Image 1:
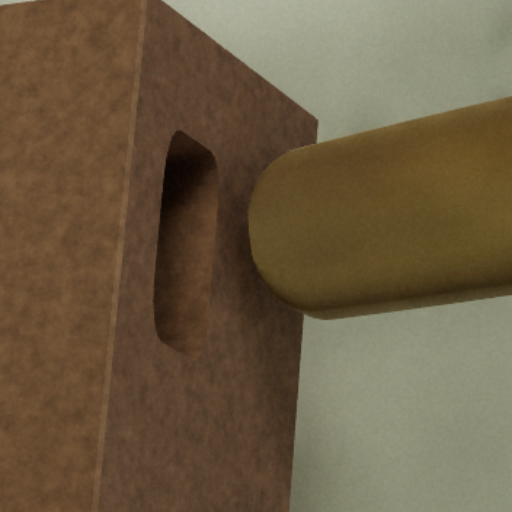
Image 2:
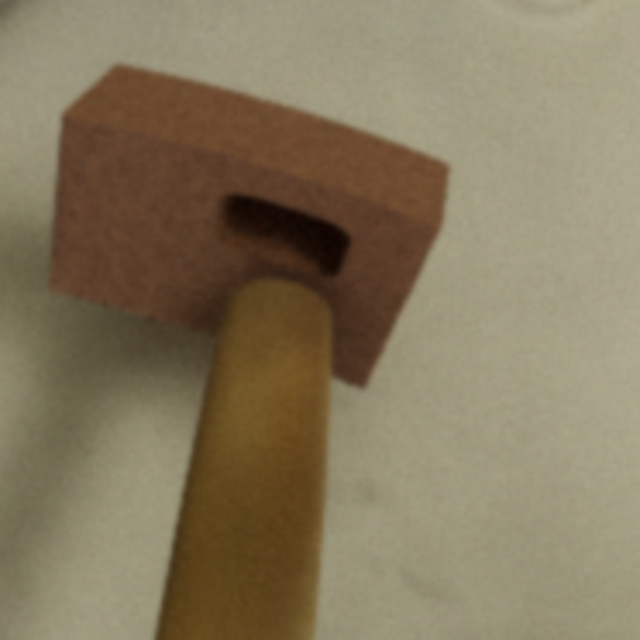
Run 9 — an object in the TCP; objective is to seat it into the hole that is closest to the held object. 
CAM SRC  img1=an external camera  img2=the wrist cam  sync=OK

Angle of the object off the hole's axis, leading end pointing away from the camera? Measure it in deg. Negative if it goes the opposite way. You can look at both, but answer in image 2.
-4

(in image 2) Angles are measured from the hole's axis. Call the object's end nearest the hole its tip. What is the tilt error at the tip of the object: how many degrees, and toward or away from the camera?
4° toward the camera
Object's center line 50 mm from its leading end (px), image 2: (255, 484)
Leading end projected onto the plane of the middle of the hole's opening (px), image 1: (236, 245)

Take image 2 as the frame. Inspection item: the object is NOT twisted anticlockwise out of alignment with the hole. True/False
False

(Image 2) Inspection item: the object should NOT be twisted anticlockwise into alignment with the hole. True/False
True

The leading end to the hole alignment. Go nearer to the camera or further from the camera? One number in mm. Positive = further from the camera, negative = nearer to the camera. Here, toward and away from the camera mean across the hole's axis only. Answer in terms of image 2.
-12.1

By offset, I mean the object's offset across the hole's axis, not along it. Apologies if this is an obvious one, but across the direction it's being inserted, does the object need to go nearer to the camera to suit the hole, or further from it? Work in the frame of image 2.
nearer
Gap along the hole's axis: 3.6 mm
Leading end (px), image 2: (280, 296)
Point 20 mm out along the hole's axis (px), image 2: (258, 285)
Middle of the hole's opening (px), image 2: (280, 234)
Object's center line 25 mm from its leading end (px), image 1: (460, 205)
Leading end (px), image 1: (262, 243)

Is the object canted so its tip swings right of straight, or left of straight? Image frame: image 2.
Left

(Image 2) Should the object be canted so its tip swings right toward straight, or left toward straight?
Right
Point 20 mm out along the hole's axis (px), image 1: (338, 232)
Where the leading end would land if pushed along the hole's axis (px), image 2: (283, 287)
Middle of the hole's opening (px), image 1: (186, 244)

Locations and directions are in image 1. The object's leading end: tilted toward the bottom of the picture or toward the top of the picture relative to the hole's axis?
Down
